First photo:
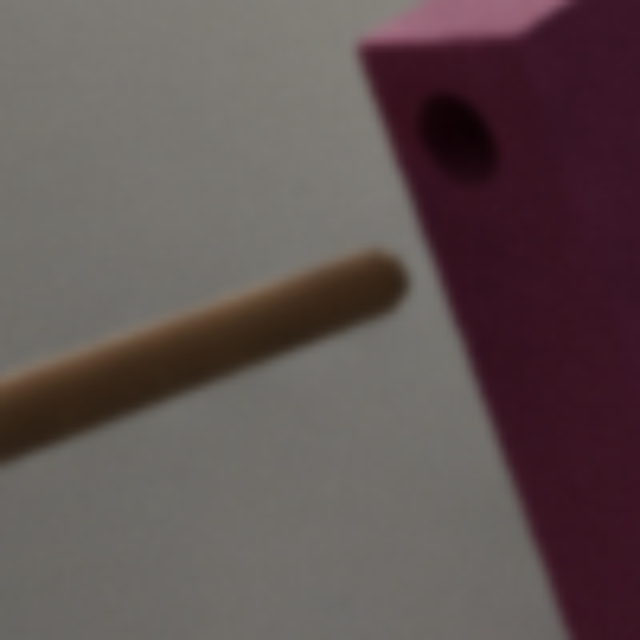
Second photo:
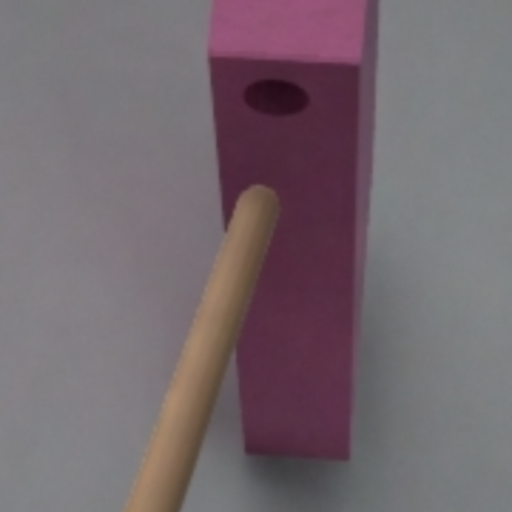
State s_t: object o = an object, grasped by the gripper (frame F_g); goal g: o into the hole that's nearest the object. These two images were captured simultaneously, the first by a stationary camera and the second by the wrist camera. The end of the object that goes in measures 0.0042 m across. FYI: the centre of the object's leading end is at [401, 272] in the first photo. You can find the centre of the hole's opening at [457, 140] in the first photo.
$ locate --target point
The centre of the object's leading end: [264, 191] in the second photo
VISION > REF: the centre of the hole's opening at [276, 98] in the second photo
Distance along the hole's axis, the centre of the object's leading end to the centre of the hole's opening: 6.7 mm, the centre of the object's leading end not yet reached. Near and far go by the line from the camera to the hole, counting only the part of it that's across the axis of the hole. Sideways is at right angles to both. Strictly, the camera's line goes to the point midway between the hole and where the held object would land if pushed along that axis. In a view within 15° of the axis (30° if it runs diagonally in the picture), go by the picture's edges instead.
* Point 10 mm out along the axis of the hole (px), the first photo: [339, 219]
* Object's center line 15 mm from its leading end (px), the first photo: [170, 358]
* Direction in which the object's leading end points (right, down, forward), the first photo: [0.84, -0.24, 0.49]
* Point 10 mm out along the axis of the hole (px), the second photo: [266, 196]
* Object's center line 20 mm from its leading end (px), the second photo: [201, 370]
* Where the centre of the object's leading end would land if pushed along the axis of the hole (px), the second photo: [270, 127]
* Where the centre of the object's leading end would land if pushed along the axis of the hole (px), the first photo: [477, 218]

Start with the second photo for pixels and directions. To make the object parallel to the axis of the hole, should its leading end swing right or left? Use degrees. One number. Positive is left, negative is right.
11

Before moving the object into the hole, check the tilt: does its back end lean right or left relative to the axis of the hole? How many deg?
11 degrees left

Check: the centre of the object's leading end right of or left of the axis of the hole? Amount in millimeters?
0.3 mm left

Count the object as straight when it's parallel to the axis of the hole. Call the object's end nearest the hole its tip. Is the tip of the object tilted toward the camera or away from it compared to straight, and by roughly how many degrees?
Away from the camera, 8°

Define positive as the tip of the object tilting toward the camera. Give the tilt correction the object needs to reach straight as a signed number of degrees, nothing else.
8

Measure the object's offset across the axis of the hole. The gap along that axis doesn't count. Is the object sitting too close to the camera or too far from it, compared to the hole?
Too far

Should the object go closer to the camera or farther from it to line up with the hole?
Closer

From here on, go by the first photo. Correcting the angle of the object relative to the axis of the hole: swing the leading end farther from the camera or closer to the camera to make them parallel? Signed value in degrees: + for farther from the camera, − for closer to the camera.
6

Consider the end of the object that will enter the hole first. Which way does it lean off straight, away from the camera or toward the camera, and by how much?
Toward the camera, 6°
